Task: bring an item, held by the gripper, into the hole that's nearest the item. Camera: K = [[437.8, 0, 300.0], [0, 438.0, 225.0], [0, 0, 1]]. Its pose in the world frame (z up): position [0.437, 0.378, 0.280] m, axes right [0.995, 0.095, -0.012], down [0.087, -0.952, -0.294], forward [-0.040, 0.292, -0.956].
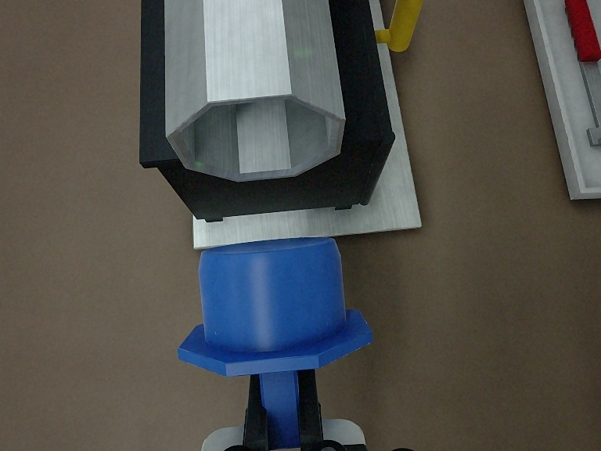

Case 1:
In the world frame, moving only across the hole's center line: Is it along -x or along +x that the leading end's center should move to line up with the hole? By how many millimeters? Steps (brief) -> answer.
Move right ≈ -0.4 mm, along [0.98, 0.19, -0.06]
Move farther from the camera ≈ -8.8 mm, along [-0.06, -0.01, -1.00]
x: -0.4 × 0.98 + -8.8 × -0.06 = 0.1 mm
Answer: +x, 0.1 mm

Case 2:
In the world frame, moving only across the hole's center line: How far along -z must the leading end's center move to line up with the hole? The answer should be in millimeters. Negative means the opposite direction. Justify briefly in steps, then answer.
Move right ≈ -0.4 mm, along [0.98, 0.19, -0.06]
Move farther from the camera ≈ -8.8 mm, along [-0.06, -0.01, -1.00]
z: -0.4 × -0.06 + -8.8 × -1.0 = 8.8 mm
Answer: -8.8

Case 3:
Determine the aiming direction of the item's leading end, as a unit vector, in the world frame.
[-0.17, 0.92, 0.34]

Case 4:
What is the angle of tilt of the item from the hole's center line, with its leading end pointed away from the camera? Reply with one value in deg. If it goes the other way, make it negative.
-20

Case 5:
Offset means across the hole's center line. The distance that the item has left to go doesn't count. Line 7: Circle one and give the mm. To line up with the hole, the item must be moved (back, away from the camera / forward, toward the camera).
Forward, toward the camera, 8.8 mm

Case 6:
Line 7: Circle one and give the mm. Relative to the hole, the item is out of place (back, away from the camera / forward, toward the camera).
Back, away from the camera, 8.8 mm

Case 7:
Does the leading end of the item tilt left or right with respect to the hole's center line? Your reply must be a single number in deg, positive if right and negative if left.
-1

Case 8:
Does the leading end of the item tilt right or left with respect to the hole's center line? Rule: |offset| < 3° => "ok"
ok
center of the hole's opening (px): (259, 146)
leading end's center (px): (268, 244)
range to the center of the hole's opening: 15.5 cm
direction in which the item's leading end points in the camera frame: [-0.09, -0.99, -0.05]
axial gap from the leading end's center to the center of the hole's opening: 33.1 mm
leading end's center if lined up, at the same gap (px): (266, 237)
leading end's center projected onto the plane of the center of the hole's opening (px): (261, 157)
